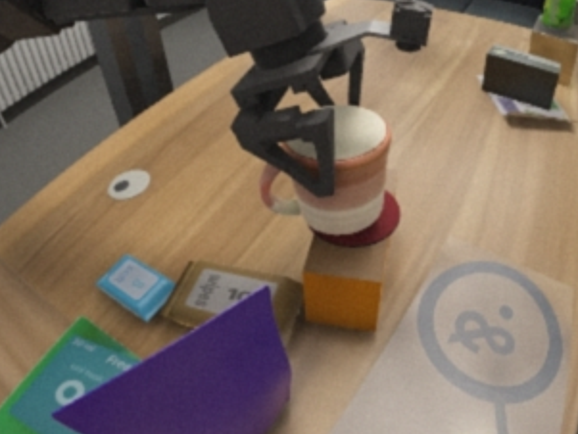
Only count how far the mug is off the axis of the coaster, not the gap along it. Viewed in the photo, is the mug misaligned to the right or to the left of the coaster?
Left

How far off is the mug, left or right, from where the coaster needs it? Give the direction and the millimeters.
10.5 mm left

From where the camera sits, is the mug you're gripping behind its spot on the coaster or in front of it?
In front

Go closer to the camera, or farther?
Farther.

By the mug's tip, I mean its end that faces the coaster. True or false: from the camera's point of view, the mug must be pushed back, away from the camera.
True

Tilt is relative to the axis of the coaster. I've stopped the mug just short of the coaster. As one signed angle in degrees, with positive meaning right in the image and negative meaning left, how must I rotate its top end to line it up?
3°

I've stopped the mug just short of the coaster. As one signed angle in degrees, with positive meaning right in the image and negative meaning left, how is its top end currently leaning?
-3°

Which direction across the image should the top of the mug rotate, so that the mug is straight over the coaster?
Right
